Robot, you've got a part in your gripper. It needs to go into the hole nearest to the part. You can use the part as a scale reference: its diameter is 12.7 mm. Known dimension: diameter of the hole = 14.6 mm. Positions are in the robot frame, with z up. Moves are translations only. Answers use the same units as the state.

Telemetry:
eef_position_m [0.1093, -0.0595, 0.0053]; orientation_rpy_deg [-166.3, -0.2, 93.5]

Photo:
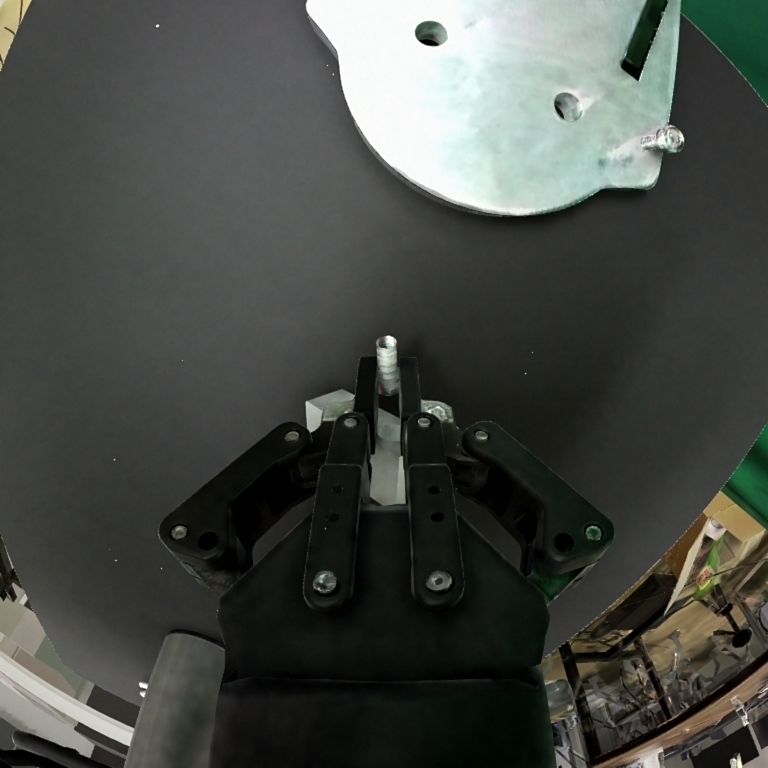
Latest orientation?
[-166.3, -0.2, 93.5]
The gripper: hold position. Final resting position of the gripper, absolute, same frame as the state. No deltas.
[0.1093, -0.0595, 0.0053]
